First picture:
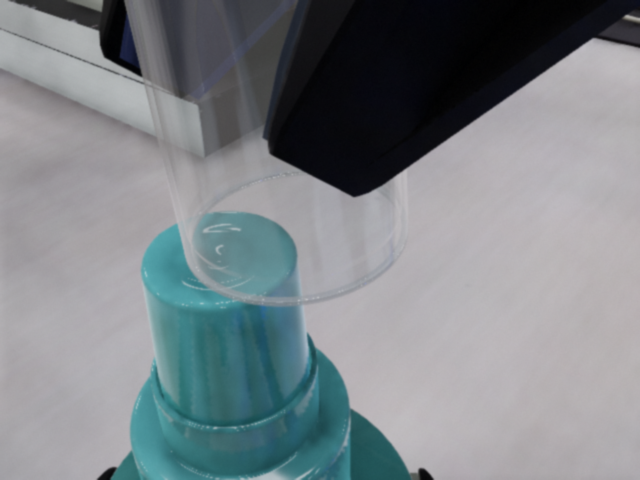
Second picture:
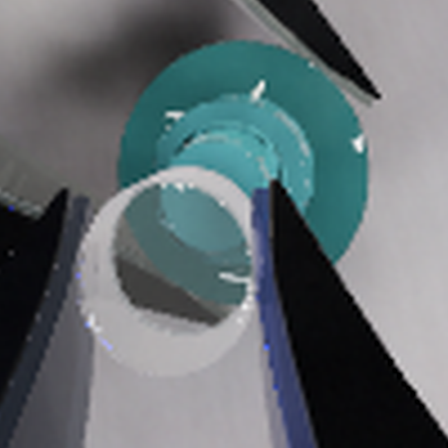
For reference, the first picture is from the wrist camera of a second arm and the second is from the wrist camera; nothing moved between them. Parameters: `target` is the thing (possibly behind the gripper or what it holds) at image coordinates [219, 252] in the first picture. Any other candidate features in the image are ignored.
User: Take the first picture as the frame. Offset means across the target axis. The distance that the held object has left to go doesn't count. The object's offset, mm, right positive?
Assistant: 7.2 mm
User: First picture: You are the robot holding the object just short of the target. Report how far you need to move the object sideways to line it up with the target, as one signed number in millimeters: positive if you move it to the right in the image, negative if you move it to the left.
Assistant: -7.2 mm
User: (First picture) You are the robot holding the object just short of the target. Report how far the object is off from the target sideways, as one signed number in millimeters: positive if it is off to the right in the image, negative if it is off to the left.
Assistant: +7.2 mm
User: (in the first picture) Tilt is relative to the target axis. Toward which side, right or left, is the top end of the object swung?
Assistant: left
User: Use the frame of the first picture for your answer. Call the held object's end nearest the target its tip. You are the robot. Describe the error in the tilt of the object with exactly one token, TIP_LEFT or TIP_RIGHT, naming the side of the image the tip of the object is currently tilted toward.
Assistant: TIP_RIGHT
